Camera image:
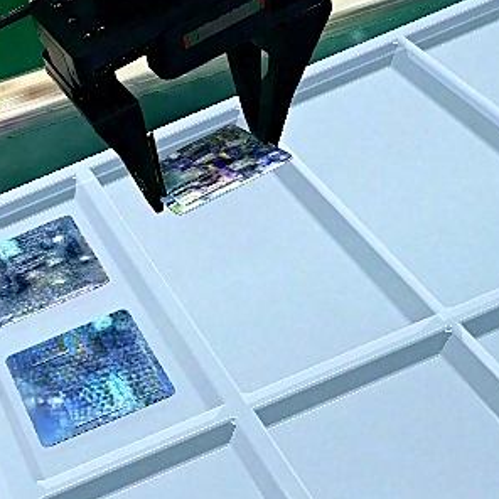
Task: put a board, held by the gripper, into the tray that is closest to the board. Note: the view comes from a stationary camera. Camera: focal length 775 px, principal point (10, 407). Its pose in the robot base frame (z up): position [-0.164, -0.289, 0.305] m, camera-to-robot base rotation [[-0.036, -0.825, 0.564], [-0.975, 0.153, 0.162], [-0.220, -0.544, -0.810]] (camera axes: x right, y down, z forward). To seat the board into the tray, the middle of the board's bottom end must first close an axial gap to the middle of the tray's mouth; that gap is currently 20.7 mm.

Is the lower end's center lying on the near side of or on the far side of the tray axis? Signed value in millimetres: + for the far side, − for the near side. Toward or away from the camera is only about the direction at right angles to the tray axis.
23.2

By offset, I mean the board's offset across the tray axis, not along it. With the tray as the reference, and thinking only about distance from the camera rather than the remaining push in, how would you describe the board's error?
Further from the camera than the target

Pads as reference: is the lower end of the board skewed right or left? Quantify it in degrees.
Can't tell exactly from this view: somewhere between 12 degrees left and 60 degrees right. A closer look or another angle would help.

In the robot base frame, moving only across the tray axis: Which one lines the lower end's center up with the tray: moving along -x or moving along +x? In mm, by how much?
-x, 25.7 mm

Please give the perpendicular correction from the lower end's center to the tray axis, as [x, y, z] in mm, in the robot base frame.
[-25.7, -11.3, 0.0]

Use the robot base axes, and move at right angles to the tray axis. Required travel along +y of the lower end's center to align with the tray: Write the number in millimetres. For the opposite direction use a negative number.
-11.3

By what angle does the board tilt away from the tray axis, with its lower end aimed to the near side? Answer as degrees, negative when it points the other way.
15

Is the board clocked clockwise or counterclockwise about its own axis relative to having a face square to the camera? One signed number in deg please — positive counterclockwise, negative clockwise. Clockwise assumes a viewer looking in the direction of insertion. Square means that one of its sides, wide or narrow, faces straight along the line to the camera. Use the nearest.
18

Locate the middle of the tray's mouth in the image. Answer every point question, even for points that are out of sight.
(240, 230)

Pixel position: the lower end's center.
(207, 167)

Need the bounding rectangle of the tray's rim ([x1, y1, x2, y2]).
[88, 104, 439, 396]

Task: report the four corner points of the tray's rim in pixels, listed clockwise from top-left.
(88, 167), (239, 104), (439, 312), (242, 396)

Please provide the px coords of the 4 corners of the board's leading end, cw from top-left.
(131, 175), (232, 124), (295, 158), (178, 216)

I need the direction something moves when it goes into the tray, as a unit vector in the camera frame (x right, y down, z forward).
[0.22, 0.54, 0.81]

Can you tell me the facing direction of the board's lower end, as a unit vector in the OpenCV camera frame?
[0.40, 0.72, 0.56]

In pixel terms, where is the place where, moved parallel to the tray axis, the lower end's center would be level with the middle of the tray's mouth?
(207, 199)
